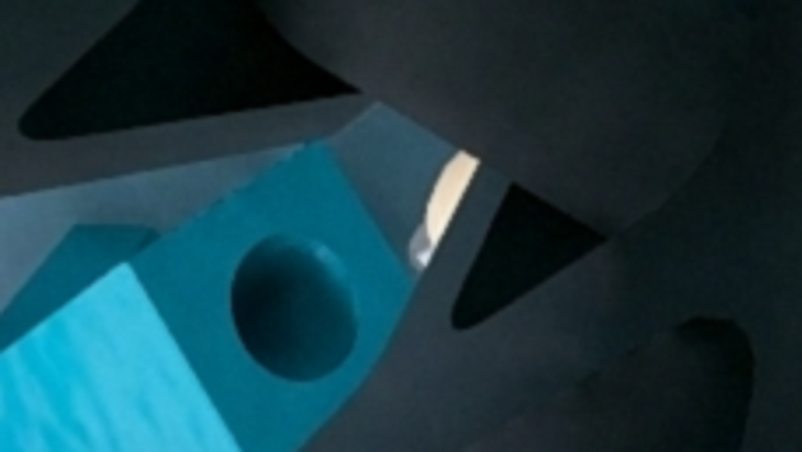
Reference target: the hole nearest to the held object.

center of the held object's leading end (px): (421, 255)
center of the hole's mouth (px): (296, 305)
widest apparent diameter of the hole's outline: 151 px
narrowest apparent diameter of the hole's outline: 126 px
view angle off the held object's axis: 39 degrees
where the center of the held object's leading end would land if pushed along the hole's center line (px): (353, 295)

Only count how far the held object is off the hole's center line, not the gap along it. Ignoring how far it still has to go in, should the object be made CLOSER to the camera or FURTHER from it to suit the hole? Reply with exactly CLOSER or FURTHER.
CLOSER

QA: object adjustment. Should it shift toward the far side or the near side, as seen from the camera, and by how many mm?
Near side, 6 mm

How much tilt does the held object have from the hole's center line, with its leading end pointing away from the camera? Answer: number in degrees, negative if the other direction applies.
-1
